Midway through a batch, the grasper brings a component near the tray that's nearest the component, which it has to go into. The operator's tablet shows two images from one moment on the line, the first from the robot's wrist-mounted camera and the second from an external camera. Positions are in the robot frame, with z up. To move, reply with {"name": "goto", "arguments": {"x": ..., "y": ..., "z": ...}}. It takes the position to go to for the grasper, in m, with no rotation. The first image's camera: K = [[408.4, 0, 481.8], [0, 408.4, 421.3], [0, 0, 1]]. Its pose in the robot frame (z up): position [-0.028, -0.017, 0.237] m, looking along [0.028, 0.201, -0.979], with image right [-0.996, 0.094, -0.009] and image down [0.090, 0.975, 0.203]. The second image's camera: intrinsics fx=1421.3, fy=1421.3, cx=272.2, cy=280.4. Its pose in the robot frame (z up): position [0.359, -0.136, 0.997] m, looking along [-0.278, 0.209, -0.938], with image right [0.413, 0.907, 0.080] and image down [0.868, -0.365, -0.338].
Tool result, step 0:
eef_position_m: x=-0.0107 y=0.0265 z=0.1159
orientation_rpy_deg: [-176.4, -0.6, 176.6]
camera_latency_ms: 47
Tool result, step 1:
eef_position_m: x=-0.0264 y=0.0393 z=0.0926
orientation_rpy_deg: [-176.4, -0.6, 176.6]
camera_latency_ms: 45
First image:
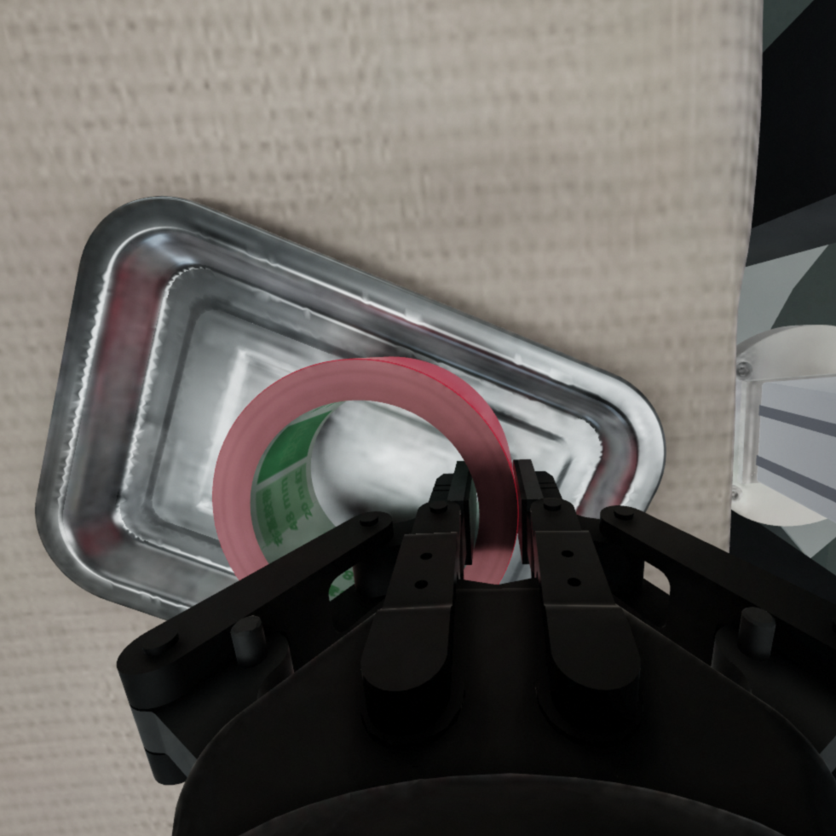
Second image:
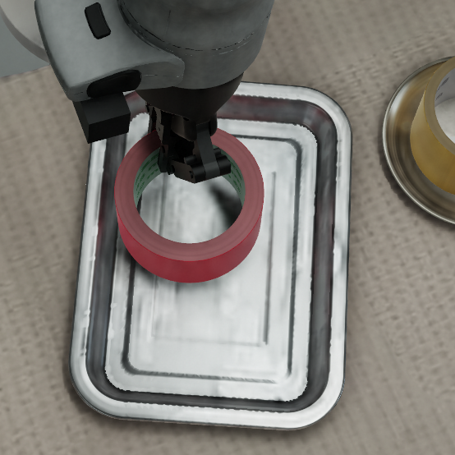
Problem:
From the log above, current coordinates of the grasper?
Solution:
x=-0.0264 y=0.0393 z=0.0926
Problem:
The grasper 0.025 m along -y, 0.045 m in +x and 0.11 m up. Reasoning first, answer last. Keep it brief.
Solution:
Now at x=-0.0264 y=0.0393 z=0.0926
Move by x=0.0450 y=-0.0250 z=0.1100
x: -0.0264 + 0.0450 = 0.0186
y: 0.0393 - 0.0250 = 0.0143
z: 0.0926 + 0.1100 = 0.2026
Answer: {"name": "goto", "arguments": {"x": 0.0186, "y": 0.0143, "z": 0.2026}}
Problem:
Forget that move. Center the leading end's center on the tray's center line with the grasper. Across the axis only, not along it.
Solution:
{"name": "goto", "arguments": {"x": -0.0003, "y": 0.0481, "z": 0.0926}}
